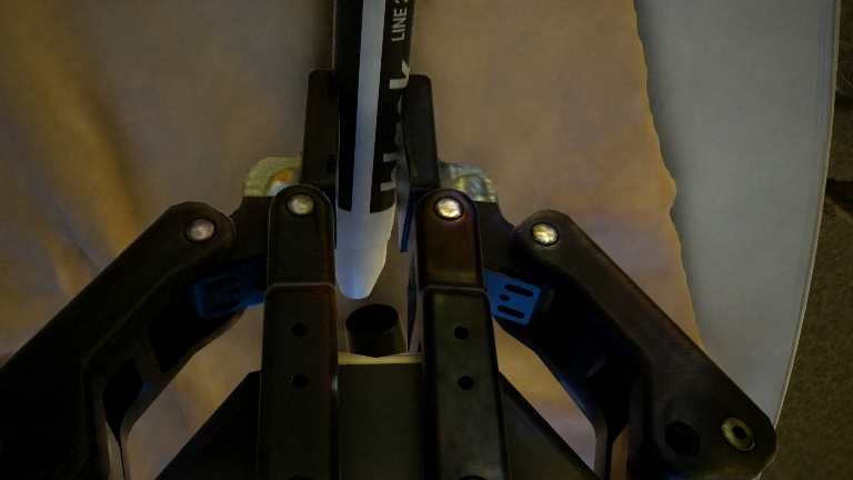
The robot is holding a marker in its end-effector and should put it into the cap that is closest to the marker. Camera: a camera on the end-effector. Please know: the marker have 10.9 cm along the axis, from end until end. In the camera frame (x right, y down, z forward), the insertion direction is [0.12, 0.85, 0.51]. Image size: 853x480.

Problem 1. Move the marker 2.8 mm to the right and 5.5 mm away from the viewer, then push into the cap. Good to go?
Not yet. Swing the marker's back end 12.6° to the left and 3.3° away from the viewer, pivoting on its leading end. Then make that move, and slide it straight in.
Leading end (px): [355, 290]
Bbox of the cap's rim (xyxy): [346, 304, 397, 335]
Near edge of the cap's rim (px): [375, 335]
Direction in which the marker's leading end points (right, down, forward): [-0.11, 0.85, 0.52]
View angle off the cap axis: 54.1°
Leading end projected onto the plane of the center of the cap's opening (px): [364, 333]
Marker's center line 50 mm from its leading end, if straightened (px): [319, 114]
